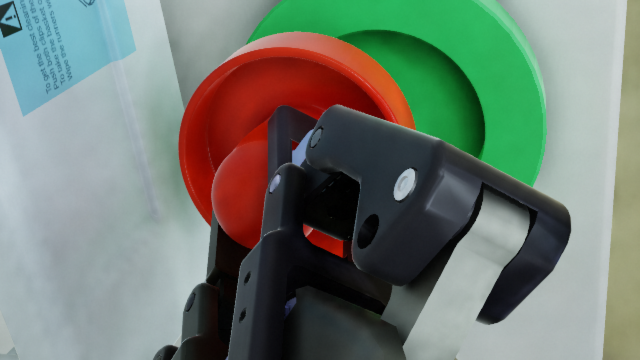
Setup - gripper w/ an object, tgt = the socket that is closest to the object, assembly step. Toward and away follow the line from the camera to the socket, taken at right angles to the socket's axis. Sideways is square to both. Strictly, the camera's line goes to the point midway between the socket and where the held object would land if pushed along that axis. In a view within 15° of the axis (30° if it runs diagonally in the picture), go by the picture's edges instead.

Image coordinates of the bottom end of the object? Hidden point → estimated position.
[305, 143]

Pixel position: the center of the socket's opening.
[379, 131]

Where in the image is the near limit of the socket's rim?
[433, 45]

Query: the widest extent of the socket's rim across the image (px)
207

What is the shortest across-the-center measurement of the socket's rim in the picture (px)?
188

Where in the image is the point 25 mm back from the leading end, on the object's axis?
[285, 171]

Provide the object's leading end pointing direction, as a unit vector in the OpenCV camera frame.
[0.23, -0.39, 0.89]

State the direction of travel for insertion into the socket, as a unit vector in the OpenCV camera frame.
[0.26, -0.44, 0.86]

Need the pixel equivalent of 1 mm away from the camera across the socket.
2.4

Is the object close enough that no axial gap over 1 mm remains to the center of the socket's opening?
no

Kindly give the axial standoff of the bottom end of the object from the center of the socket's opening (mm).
35.5

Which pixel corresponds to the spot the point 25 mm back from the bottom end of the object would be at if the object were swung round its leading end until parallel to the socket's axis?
[282, 176]

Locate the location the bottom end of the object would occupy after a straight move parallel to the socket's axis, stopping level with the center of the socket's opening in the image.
[331, 106]

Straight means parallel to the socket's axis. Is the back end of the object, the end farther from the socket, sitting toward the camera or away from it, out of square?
Toward the camera

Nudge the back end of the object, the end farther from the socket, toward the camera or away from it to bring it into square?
Away from it

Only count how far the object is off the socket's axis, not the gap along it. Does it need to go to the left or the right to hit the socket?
right
